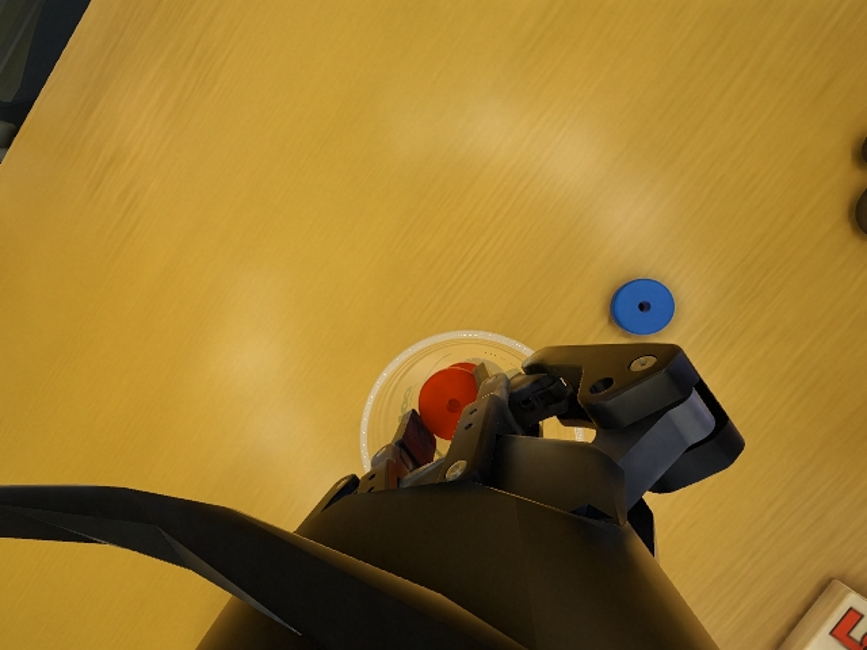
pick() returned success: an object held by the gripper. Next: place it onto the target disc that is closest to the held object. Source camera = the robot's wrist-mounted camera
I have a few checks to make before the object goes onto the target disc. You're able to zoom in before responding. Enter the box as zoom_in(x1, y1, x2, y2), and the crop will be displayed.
zoom_in(390, 310, 540, 460)
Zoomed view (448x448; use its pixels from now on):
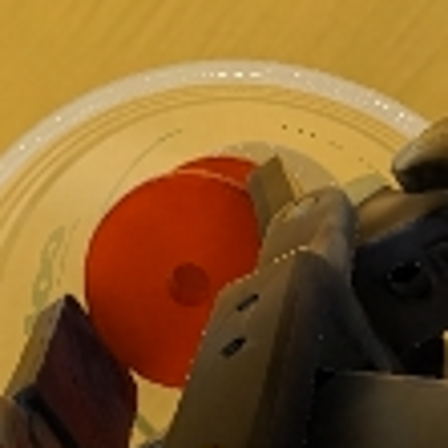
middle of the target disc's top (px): [220, 248]
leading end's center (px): [193, 272]
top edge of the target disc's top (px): [220, 158]
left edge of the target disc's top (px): [132, 245]
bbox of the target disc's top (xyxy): [132, 159, 310, 337]
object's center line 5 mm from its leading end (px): [190, 279]
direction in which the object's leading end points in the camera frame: [0.15, -0.01, 0.99]
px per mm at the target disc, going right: 4.8

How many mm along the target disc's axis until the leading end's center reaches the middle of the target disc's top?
Unclear from nearly end-on: probably 9 to 32 mm. A side view would help.
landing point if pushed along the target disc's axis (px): [205, 242]

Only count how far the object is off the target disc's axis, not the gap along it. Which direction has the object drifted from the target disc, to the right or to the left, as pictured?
It has drifted to the left.

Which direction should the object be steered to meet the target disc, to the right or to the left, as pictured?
It should be steered to the right.

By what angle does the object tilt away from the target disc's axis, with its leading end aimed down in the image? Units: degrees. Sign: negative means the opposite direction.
-1
